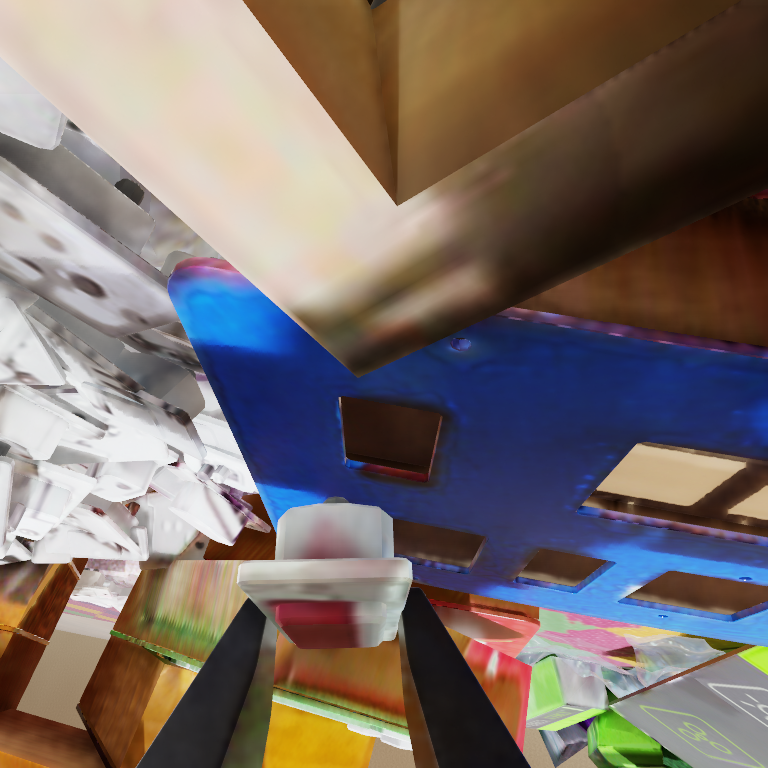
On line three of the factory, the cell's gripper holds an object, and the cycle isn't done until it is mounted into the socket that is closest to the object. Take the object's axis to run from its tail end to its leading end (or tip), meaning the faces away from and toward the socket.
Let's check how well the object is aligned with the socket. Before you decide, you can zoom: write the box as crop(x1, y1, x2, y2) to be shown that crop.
crop(200, 300, 650, 750)
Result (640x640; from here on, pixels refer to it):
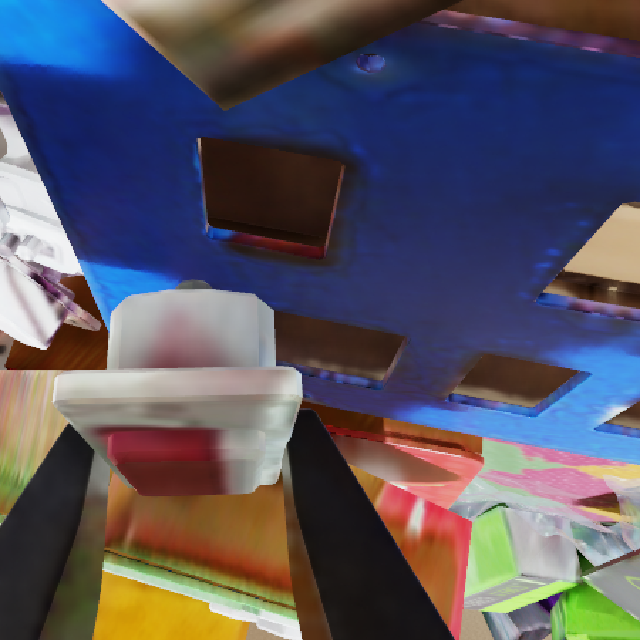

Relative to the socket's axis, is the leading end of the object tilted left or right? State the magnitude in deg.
left, 13 degrees

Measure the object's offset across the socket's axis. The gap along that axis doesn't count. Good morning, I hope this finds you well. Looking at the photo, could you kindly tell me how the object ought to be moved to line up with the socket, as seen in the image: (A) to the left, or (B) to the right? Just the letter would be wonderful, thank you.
B

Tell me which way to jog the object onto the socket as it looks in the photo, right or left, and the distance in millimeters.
Right, 6.7 millimeters

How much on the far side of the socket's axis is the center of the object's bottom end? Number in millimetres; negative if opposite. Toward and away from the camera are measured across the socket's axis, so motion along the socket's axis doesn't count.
-1.7
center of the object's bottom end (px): [196, 303]
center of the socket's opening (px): [267, 204]
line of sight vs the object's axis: 71 degrees
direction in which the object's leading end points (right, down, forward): [-0.03, -0.84, 0.54]
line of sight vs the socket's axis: 64 degrees
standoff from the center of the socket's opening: 17.6 mm
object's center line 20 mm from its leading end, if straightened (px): [157, 460]
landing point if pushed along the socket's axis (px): [224, 189]
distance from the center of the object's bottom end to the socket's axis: 6.9 mm
